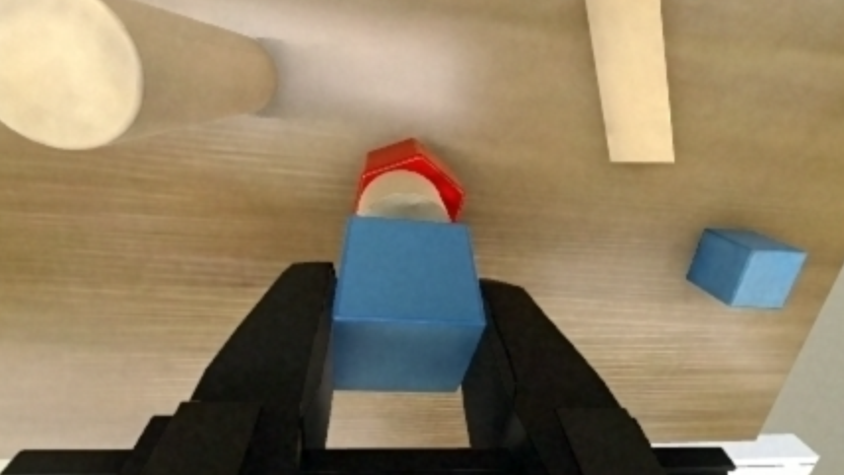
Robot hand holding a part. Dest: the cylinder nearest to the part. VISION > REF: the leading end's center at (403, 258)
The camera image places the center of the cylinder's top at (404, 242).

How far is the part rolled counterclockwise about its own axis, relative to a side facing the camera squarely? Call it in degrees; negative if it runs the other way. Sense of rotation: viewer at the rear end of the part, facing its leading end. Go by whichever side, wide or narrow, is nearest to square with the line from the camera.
-6
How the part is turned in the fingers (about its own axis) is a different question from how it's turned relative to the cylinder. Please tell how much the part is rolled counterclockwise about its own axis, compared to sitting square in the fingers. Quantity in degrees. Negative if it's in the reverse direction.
-1
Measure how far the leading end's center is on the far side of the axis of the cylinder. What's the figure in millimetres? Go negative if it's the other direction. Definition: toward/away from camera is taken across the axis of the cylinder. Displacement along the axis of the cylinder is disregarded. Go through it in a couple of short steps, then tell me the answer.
Leading end at (403, 258), cylinder at (404, 242)
Gap along the axis ≈ 9.6 mm
Pushed straight on, it lands at (401, 243)
Its miss has a component of 0.6 px to the far side
Scale that way ≈ 3.23 px/mm
Offset = 0.6 / 3.23 = 0.2 mm
Final answer: 0.2
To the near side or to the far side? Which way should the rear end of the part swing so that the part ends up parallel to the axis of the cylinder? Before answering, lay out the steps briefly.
If it were straight, the part would be seen about 26° from end-on
It's seen about 47° from end-on
Its rear end leans 47 - 26 = 21° to the far side, so its leading end points to the near side
Final answer: near side
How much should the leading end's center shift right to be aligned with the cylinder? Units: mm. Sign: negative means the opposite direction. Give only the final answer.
0.9
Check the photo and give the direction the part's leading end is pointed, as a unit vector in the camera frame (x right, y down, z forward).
[-0.05, -0.65, 0.76]
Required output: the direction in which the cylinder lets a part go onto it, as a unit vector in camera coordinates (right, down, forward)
[-0.10, -0.33, 0.94]
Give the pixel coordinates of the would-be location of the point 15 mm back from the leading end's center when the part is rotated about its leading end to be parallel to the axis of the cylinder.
(406, 287)
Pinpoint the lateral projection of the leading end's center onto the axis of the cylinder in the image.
(406, 257)
